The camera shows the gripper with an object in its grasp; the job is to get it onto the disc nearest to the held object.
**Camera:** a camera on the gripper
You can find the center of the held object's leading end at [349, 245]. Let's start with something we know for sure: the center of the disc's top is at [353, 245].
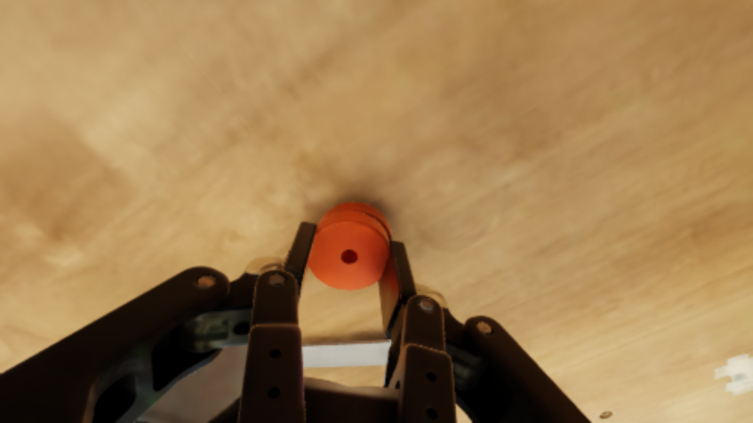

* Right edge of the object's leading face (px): [389, 247]
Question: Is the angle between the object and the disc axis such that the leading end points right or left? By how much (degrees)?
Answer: Left, 1°
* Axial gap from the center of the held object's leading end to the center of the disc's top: 2 mm
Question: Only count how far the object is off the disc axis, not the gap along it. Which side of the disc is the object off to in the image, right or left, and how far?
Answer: Left, 2 mm
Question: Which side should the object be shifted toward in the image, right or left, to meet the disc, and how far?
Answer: Right, 2 mm
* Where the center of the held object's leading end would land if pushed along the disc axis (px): [350, 242]
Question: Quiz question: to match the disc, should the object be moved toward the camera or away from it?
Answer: Away from it
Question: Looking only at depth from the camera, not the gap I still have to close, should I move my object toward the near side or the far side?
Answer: Toward the far side.
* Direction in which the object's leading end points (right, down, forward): [-0.04, -0.45, 0.89]
